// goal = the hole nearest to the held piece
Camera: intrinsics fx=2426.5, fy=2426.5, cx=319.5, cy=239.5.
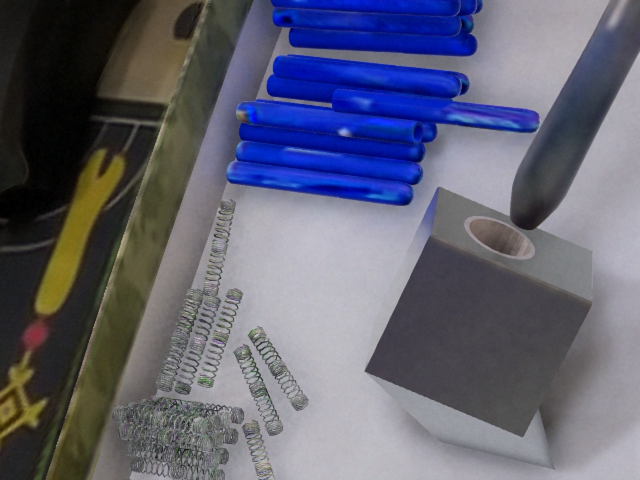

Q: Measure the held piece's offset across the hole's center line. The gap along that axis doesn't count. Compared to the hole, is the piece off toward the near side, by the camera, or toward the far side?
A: Toward the far side, 4 mm.
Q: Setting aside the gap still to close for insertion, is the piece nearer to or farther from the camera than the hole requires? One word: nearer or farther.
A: farther
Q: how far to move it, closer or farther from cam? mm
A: closer, 4 mm
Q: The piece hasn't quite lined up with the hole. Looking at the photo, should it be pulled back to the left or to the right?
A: It should be pulled back to the left.
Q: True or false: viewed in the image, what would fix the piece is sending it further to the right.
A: False
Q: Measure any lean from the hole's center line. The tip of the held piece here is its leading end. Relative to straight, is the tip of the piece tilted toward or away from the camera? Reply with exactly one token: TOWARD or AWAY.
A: AWAY
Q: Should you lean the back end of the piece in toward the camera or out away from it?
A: away
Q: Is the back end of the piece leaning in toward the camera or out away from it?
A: toward
